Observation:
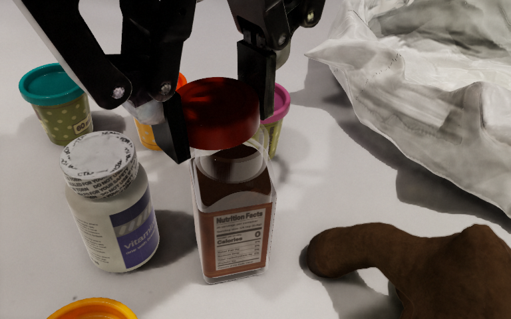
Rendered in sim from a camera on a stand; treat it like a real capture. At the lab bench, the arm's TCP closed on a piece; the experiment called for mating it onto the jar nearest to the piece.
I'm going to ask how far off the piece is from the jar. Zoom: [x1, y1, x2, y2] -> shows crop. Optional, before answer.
[120, 30, 290, 200]
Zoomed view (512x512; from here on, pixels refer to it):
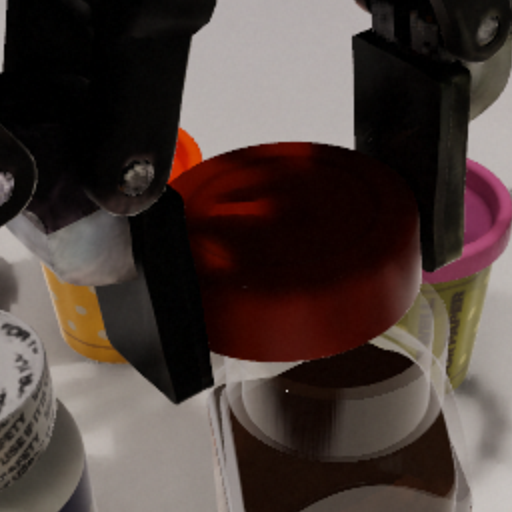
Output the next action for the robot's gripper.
Tilt the piece's tail end 4° right and 3° to the near side, pivoting on its leading end. Move the piece 7.7 mm right and 5.0 mm to the near side. Then push it straight on.
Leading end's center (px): [289, 278]
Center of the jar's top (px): [336, 318]
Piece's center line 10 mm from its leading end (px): [284, 228]
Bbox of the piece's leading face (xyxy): [157, 205, 421, 364]
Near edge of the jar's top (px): [338, 399]
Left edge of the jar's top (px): [220, 319]
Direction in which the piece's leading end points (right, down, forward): [0.02, 0.75, 0.66]
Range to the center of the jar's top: 20.6 cm
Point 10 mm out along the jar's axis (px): [336, 271]
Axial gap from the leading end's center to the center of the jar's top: 4.7 mm
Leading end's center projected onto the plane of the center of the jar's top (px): [290, 299]
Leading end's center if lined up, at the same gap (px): [336, 297]
